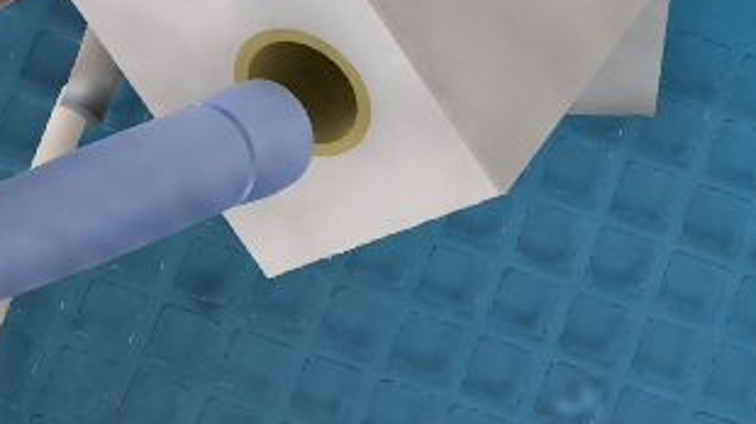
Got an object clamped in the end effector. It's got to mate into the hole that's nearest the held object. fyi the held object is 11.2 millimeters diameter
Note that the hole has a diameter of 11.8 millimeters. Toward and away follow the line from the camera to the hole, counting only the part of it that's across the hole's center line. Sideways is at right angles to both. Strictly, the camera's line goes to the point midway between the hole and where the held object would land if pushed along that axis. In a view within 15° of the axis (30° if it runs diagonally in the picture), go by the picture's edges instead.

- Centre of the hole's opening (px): x=302, y=92
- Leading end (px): x=273, y=131
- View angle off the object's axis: 37°
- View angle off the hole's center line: 44°
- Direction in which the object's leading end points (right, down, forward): [0.48, -0.24, 0.84]
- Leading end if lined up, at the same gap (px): x=272, y=129
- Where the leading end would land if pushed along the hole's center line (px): x=303, y=94
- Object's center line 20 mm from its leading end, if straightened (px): x=175, y=249
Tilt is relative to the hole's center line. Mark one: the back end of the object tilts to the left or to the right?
left
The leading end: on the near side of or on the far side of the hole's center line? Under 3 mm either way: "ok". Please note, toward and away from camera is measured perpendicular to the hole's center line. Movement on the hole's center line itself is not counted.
ok
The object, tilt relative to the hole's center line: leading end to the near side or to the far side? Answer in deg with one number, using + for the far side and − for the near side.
11
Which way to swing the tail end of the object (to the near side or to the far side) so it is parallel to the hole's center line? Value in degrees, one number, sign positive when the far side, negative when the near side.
11
